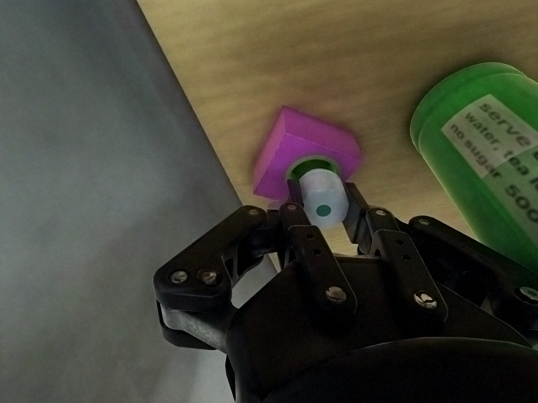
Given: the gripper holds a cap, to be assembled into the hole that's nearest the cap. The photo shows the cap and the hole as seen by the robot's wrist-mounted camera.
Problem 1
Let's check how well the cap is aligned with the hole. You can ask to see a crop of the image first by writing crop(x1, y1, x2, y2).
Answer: crop(250, 130, 350, 230)
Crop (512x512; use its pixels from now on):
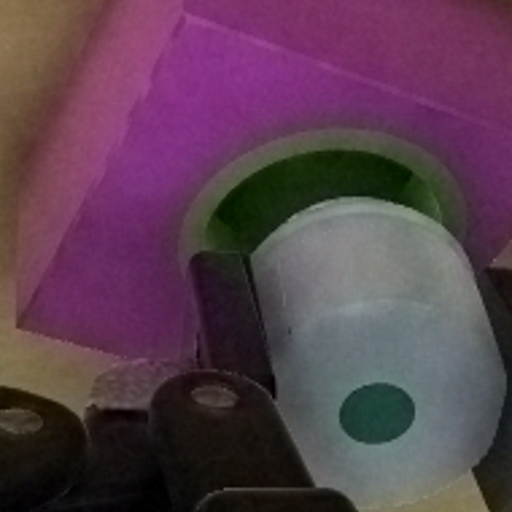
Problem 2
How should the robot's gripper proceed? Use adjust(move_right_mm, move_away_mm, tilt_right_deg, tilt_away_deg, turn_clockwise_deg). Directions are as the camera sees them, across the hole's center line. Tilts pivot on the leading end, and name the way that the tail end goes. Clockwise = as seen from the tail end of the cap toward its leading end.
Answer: adjust(-2.4, -2.6, 0, 13, 0)
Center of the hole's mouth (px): x=321, y=243
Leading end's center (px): x=347, y=283
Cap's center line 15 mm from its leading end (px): x=362, y=347
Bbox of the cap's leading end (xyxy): [250, 196, 446, 363]
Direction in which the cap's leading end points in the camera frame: [0.04, -0.57, 0.82]
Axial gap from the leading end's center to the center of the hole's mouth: 5.7 mm
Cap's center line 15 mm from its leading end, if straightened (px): x=365, y=367
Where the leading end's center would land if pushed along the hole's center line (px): x=341, y=253
